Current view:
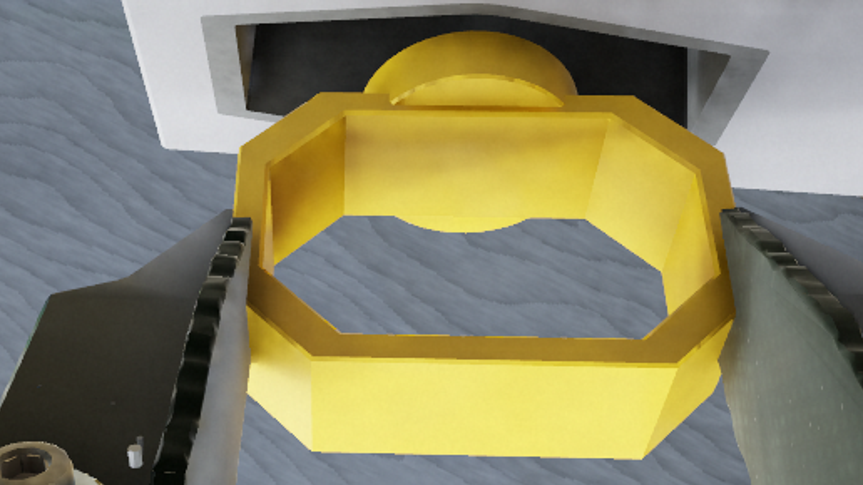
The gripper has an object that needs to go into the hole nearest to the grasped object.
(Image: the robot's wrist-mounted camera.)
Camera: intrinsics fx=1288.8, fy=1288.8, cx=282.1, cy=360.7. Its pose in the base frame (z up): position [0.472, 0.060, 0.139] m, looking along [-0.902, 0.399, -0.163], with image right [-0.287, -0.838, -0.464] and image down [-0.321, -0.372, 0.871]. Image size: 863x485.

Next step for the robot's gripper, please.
Swing the object's back end 4.7° to the left and 16.7° away from the viewer, pivoting on its leading end. Then push it straight in.
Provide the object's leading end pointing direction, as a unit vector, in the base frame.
[-0.27, 0.50, -0.82]
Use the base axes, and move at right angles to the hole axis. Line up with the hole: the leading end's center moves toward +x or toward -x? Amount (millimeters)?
+x, 0.1 mm
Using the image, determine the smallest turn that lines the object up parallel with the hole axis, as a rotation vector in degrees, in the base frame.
[-8, -14, -6]
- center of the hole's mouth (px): [471, 84]
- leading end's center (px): [467, 114]
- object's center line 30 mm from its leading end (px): [479, 334]
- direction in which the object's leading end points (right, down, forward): [0.04, -0.82, 0.57]
